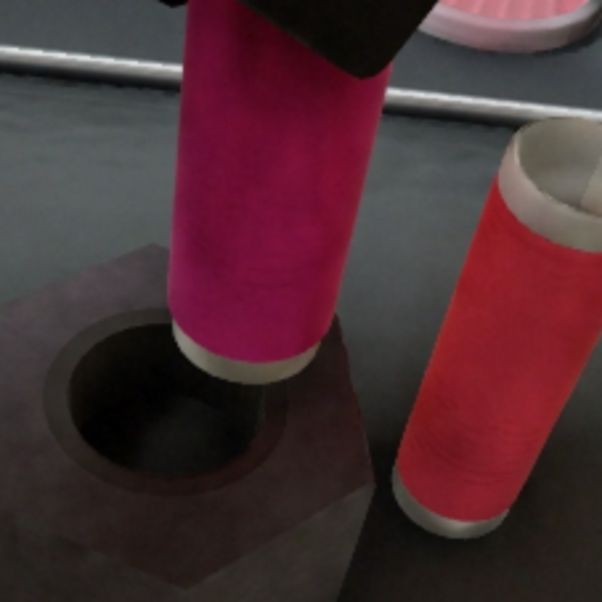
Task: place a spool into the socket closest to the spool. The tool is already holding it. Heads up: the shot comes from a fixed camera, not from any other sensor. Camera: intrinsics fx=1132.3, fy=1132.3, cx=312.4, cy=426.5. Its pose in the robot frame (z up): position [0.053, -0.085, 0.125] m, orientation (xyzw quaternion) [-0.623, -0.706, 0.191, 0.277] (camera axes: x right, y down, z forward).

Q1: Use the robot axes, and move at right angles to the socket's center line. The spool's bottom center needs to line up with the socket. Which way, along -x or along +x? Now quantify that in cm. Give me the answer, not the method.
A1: +x, 1.1 cm

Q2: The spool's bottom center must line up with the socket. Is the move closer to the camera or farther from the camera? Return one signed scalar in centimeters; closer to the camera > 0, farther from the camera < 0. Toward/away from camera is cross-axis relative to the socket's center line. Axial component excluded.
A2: 1.0

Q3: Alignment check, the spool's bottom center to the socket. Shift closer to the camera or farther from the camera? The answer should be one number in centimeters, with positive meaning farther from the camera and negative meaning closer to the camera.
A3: -1.0

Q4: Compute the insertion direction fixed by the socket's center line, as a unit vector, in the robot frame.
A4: [0.00, 0.00, -1.00]

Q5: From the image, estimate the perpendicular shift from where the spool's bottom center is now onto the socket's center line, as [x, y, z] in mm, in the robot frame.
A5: [10.7, -7.4, 0.0]

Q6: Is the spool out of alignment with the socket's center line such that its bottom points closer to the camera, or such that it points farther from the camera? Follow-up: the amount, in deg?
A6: 0°

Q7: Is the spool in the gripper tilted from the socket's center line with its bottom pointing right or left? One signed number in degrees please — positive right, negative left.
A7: 0

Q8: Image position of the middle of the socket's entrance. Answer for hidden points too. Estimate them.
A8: (167, 396)

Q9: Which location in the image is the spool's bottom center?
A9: (246, 330)

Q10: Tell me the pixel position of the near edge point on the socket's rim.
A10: (155, 475)

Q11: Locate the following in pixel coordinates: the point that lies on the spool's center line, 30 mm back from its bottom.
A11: (279, 112)

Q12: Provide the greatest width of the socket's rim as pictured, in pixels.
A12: 199 px

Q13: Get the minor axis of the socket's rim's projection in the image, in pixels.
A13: 152 px

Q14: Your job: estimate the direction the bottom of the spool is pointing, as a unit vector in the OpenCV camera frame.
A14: [-0.15, 0.61, 0.77]

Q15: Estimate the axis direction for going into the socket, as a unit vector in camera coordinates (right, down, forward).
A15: [-0.15, 0.61, 0.77]

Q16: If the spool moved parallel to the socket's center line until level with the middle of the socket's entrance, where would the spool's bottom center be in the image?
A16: (245, 335)

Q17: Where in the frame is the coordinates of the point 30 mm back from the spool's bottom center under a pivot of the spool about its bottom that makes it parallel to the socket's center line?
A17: (281, 112)

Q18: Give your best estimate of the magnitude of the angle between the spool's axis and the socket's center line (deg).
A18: 0°
